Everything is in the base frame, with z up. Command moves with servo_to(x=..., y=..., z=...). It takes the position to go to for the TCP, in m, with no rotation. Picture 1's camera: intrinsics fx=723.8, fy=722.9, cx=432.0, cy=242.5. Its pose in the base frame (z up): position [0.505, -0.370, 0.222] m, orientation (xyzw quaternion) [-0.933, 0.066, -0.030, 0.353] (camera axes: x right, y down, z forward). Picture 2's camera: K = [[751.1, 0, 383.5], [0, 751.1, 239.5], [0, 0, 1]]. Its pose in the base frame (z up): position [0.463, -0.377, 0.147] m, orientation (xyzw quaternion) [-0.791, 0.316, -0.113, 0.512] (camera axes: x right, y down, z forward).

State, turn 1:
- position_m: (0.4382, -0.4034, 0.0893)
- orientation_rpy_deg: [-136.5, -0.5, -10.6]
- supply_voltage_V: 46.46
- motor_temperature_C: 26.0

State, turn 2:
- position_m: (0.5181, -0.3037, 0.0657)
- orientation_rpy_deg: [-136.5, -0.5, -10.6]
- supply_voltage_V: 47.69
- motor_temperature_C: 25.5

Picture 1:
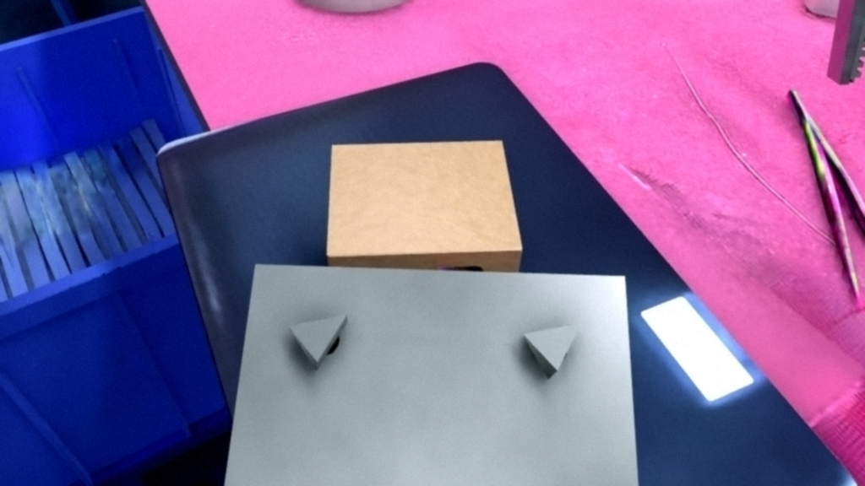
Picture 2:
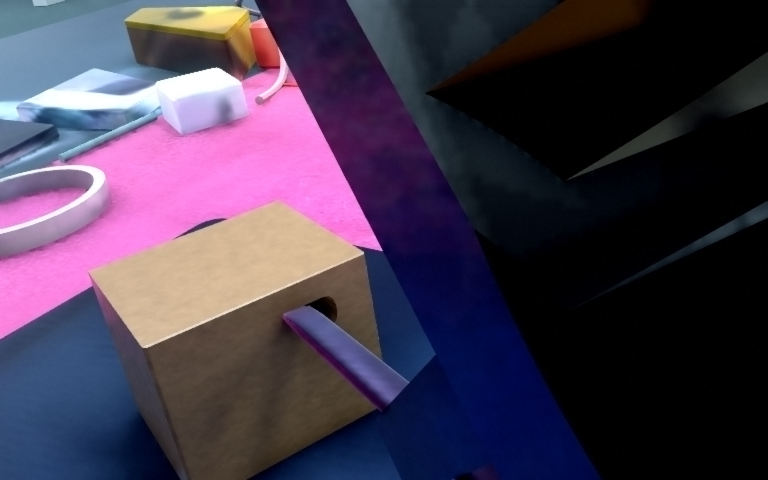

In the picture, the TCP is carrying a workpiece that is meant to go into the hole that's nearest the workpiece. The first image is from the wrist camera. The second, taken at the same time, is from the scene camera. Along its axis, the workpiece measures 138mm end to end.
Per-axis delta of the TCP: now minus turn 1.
(0.0799, 0.0997, -0.0236)
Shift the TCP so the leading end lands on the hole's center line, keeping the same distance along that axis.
servo_to(x=0.5234, y=-0.3041, z=0.0611)
